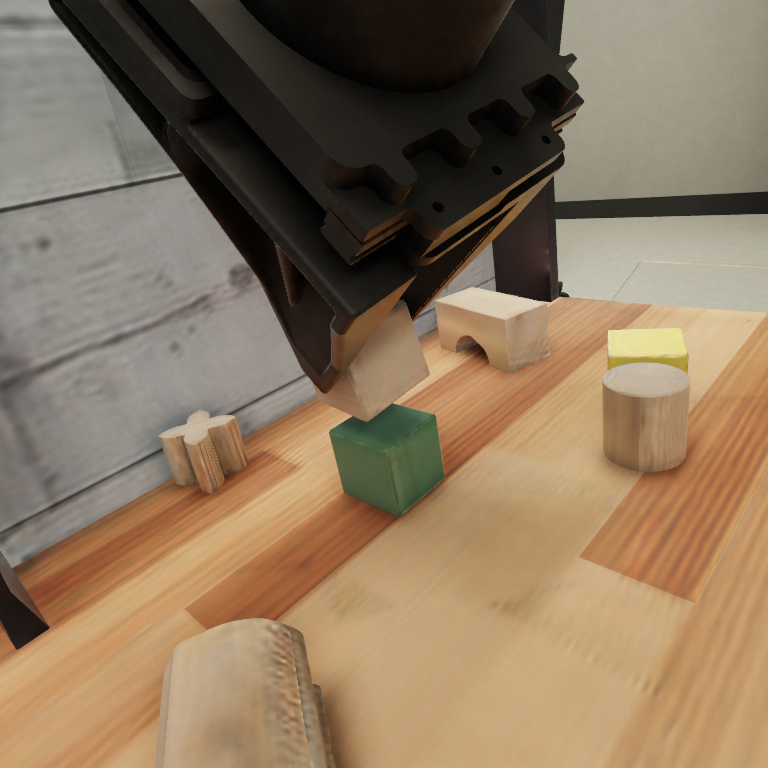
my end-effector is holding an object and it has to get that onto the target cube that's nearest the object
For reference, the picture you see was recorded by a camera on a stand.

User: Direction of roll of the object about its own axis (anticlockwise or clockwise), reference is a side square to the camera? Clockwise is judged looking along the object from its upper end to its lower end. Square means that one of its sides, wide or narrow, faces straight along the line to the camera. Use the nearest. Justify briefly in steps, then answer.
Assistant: Across its lower end, its midline runs from (342, 412) to (404, 368)
Square to the camera, that would run from (335, 404) to (413, 374)
So it's rolled about 29° anticlockwise
Answer: anticlockwise
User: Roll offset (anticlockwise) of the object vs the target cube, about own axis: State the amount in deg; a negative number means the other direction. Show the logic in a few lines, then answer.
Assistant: Across its lower end, its midline runs from (342, 412) to (404, 368)
Matched to the target cube, that would run from (346, 413) to (400, 367)
So it's rolled about 8° clockwise
Answer: -8
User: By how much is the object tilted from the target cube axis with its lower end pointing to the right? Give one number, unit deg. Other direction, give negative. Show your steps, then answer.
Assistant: Lower end at (374, 389)
10 mm back along its center line: (365, 365)
If it were straight, that would be at (369, 363)
The difference has a component of 4.2 px to the left
At about 2.88 px/mm, that's 4.2 / 2.88 = 1.5 mm
Its upper end leans asin(1.5 / 10) = 9° that way, so its lower end points to the right
Answer: 9
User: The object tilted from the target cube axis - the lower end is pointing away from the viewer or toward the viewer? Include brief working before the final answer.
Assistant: Lower end at (374, 389)
10 mm back along its center line: (365, 365)
If it were straight, that would be at (369, 363)
The difference has a component of 0.9 px toward the viewer
At about 1.08 px/mm, that's 0.9 / 1.08 = 0.8 mm
Its upper end leans asin(0.8 / 10) = 5° that way, so its lower end points away from the viewer
Answer: away
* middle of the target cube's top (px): (381, 421)
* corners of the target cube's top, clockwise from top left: (326, 430), (379, 397), (437, 413), (384, 450)
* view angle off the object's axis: 61°
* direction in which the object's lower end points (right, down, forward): [0.30, 0.82, 0.48]
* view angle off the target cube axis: 62°
